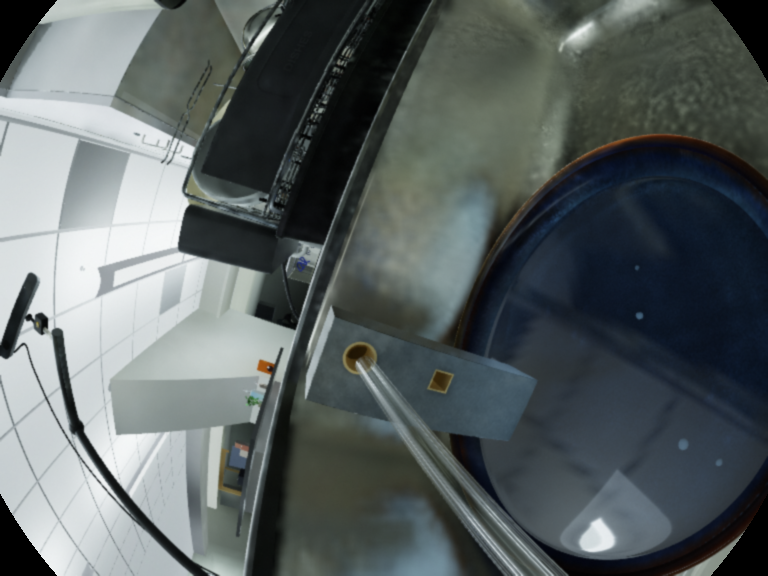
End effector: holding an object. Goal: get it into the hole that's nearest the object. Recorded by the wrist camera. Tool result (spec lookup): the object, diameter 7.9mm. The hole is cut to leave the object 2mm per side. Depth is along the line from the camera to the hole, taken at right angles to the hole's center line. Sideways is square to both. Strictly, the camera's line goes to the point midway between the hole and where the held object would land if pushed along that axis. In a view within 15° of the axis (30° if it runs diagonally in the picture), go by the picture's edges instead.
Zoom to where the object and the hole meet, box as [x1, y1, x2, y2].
[310, 320, 410, 420]
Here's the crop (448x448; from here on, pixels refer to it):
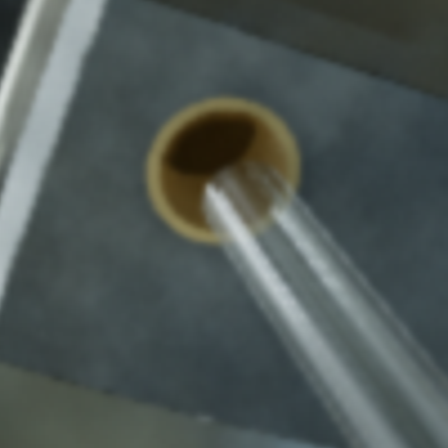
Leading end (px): (244, 199)
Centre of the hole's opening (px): (224, 172)
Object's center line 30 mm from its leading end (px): (362, 362)
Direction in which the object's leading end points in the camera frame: [-0.34, -0.17, 0.93]
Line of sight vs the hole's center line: 20 degrees
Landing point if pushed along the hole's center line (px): (243, 197)
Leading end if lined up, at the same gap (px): (225, 174)

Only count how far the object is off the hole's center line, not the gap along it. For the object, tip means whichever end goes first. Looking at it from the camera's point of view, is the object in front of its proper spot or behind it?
behind

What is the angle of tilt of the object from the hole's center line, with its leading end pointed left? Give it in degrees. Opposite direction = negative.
5

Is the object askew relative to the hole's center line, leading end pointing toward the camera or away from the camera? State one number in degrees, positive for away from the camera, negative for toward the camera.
-7

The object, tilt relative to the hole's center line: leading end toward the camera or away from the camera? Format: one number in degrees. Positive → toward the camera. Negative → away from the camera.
7

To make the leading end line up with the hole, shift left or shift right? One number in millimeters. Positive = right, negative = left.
-1
